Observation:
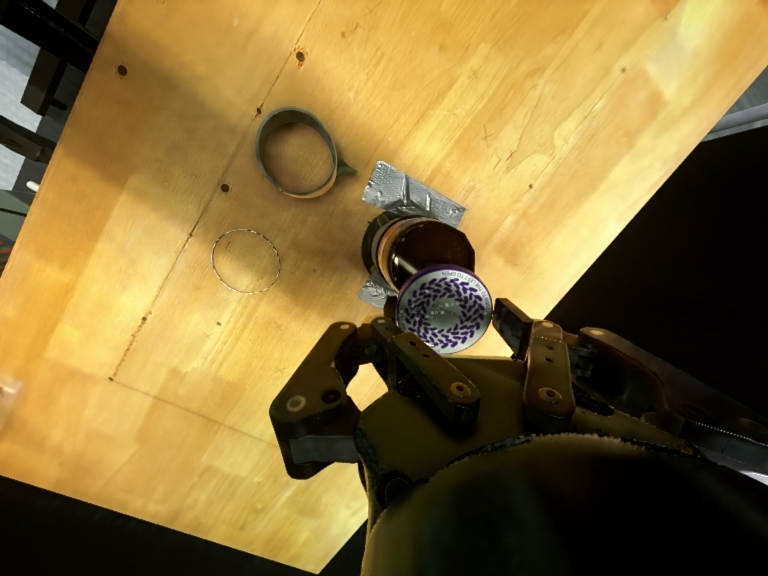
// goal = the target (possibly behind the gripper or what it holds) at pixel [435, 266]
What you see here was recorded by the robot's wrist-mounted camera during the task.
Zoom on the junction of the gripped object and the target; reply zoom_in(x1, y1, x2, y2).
zoom_in(310, 190, 580, 460)
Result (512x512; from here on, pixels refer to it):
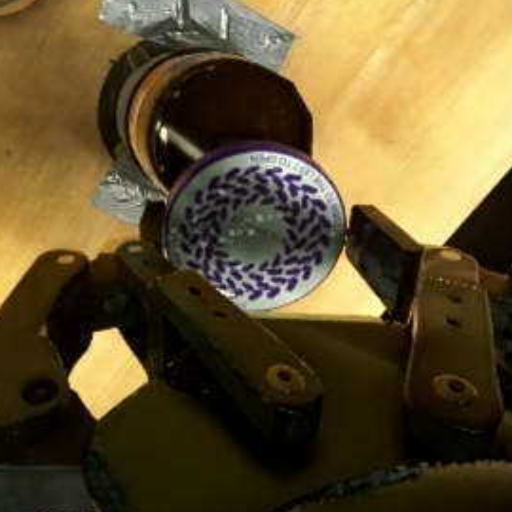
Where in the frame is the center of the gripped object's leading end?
x=249, y=225
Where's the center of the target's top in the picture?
x=238, y=145
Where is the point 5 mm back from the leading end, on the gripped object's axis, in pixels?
x=252, y=231
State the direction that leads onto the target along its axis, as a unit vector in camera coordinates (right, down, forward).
[-0.09, -0.24, 0.97]
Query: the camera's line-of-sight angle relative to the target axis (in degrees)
20 degrees
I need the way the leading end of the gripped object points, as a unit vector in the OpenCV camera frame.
[0.07, -0.31, 0.95]
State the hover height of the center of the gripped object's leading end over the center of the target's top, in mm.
7.6 mm
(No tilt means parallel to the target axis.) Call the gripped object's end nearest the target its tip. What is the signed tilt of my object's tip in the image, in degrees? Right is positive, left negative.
9°
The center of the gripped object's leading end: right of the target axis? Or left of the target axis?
Right
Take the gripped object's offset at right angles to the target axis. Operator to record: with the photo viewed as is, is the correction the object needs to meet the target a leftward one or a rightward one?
Leftward
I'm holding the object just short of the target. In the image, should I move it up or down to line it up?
up
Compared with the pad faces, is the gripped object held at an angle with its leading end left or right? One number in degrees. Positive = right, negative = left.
0
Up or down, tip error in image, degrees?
Up 4°
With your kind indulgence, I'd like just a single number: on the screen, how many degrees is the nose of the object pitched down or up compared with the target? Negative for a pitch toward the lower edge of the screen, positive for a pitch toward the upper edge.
+4°
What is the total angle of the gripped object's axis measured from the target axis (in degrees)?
10 degrees
